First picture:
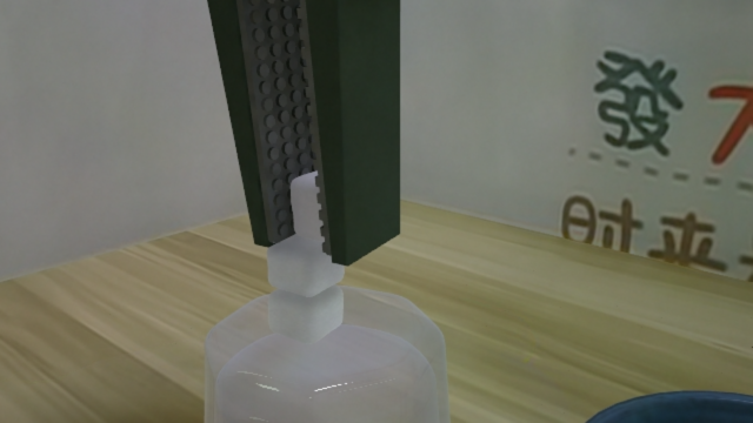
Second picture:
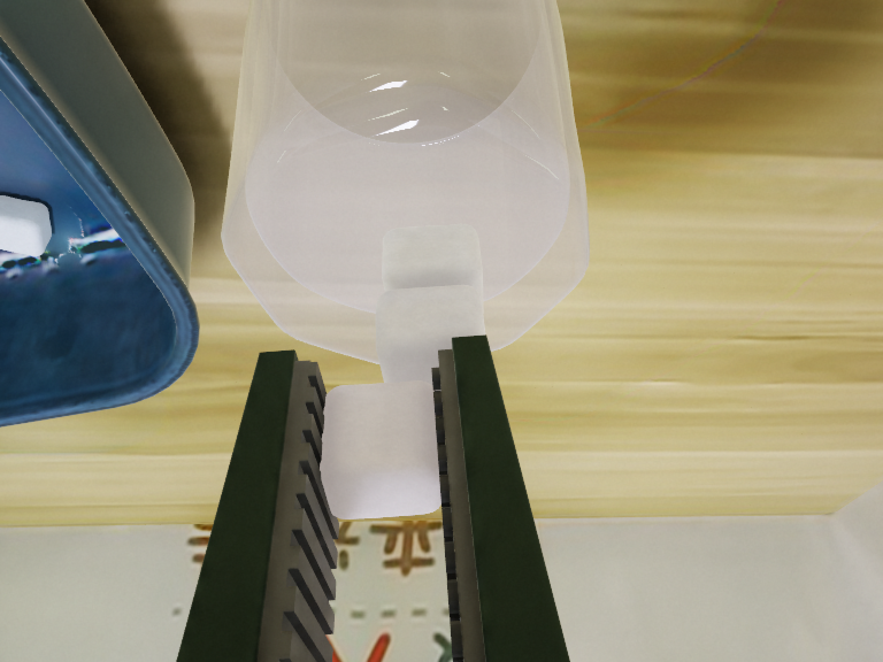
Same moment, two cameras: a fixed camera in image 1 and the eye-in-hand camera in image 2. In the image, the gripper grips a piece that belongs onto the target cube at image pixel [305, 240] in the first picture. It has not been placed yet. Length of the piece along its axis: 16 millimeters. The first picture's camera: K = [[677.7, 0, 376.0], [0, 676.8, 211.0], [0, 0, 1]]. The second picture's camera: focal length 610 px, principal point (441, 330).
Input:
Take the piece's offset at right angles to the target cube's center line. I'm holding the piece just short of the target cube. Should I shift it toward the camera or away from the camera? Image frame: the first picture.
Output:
I should shift it away from the camera.

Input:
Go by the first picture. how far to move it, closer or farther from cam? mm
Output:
farther, 4.2 mm

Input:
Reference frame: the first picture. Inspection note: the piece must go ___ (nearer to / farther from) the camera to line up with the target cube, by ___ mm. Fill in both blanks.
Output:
Farther from, 4.2 mm

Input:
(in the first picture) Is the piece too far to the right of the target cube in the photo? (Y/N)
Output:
Y

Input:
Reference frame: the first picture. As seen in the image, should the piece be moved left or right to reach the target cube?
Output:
Left

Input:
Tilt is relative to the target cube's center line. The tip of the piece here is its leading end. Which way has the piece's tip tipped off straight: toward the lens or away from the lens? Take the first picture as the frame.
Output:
Away from the lens, by 2°.

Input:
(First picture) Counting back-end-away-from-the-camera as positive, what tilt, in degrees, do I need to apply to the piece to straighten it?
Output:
2 degrees

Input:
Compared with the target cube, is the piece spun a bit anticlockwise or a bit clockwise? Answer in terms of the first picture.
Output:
clockwise

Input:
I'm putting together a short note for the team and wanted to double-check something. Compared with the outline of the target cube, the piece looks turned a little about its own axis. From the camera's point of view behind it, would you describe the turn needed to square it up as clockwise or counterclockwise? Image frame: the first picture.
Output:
Counterclockwise

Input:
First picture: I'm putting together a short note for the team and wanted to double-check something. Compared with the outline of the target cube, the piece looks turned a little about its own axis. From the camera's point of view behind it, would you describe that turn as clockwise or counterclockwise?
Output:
Clockwise

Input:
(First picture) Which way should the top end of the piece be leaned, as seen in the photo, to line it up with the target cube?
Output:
Right
